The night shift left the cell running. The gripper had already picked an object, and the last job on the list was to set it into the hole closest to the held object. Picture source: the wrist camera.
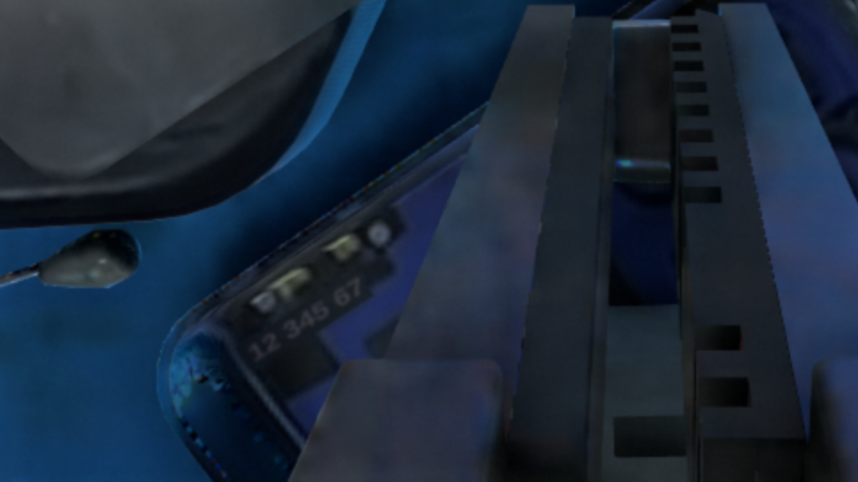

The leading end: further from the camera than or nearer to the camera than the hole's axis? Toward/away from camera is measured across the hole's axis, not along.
Further

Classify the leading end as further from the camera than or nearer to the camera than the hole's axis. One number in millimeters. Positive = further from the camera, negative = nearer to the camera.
+3.7

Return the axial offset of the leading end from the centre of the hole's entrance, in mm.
19.8

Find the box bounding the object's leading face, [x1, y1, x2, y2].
[604, 173, 691, 186]

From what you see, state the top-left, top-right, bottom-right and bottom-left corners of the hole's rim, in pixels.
(613, 416), (740, 413), (750, 454), (612, 458)

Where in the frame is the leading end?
(647, 179)

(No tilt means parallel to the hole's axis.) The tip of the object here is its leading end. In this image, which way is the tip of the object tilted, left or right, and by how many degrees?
Left, 2 degrees

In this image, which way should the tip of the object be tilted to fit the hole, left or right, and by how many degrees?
Right, 2 degrees

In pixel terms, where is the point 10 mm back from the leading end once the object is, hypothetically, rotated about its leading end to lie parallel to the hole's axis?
(644, 54)

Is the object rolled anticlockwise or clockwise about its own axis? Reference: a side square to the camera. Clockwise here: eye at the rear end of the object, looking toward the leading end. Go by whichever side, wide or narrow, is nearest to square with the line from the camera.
Anticlockwise

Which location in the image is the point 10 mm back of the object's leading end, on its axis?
(648, 55)

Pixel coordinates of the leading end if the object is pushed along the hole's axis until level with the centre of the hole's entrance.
(653, 416)

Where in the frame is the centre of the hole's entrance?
(679, 435)

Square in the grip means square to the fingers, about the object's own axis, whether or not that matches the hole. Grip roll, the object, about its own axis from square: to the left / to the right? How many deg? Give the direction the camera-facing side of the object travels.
9 degrees right

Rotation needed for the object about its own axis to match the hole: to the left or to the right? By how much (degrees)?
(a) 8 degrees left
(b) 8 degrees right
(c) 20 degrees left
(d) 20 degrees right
a

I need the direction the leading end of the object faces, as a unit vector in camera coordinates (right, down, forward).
[0.00, 0.99, 0.17]
